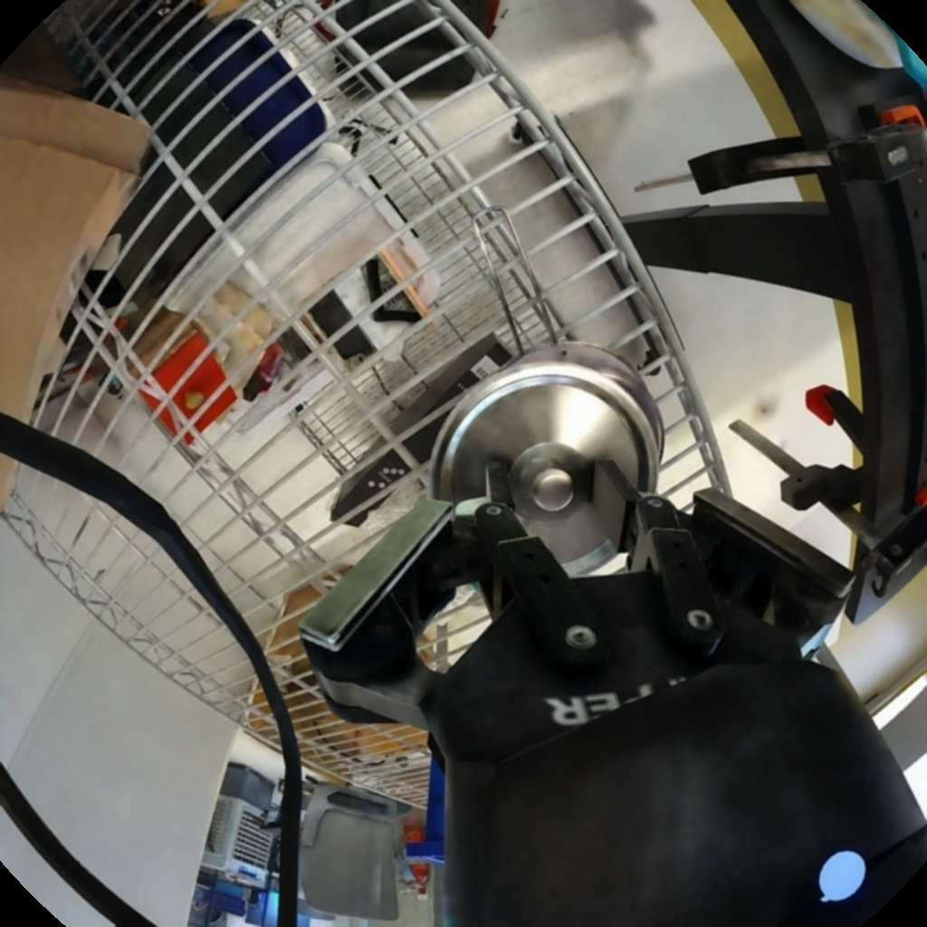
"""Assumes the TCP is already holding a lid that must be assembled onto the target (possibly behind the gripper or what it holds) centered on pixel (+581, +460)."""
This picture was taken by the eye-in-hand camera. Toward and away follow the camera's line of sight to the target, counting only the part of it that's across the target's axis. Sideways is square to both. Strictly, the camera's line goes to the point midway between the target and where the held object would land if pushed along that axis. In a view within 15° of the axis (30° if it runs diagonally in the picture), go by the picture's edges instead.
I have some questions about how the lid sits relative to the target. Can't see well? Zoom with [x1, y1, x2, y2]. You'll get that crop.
[290, 250, 750, 710]
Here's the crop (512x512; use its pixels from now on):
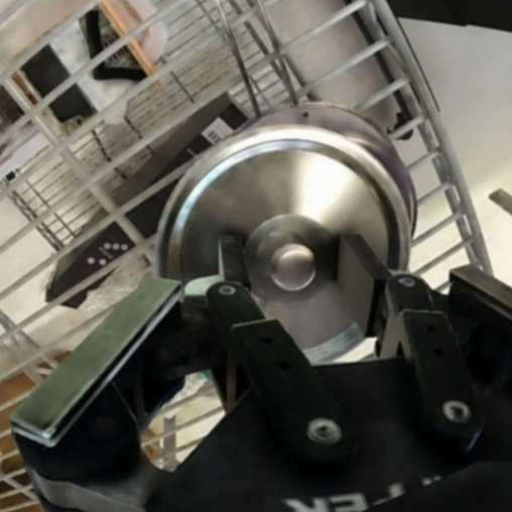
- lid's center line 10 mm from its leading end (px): (292, 266)
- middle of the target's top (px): (324, 234)
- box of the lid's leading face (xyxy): [175, 145, 391, 355]
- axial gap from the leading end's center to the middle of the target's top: 13.0 mm
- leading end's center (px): (287, 257)

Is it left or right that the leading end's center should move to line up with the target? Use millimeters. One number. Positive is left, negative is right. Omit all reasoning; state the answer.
-17.0

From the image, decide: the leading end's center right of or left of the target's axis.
left
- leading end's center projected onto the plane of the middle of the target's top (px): (280, 241)

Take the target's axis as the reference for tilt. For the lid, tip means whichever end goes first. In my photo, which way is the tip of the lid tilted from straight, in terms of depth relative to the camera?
Away from the camera

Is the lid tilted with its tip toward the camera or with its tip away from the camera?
It's tilted 12.5° with its tip away from the camera.
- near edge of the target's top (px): (282, 146)
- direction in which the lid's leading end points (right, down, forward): [0.01, -0.27, 0.96]
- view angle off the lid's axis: 20.8°
